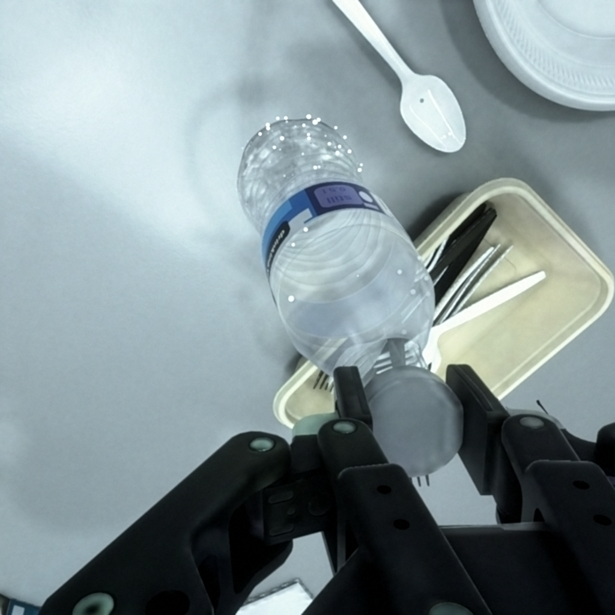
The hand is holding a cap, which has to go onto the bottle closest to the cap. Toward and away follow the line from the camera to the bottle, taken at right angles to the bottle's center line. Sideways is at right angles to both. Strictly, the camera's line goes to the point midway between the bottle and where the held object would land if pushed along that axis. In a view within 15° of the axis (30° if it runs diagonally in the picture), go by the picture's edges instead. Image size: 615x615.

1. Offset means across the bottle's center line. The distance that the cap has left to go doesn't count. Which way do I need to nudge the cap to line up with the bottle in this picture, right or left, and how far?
Right, 1.6 mm
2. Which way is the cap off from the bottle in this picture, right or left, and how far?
Left, 1.6 mm
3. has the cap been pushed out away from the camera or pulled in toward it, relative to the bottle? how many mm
pulled in toward the camera, 5.3 mm
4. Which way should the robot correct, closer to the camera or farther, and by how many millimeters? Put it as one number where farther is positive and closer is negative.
+5.3 mm
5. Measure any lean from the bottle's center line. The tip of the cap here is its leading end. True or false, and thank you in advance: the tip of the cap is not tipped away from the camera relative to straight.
False
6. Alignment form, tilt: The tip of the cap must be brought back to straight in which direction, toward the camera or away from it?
The tip must be brought back 26° toward the camera.
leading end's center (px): [404, 412]
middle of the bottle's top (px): [397, 384]
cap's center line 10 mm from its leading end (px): [411, 426]
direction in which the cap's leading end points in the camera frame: [-0.02, -0.18, 0.98]
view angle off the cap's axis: 24°
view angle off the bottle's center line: 47°
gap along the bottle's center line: 16.3 mm
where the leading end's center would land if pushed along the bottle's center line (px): [387, 376]
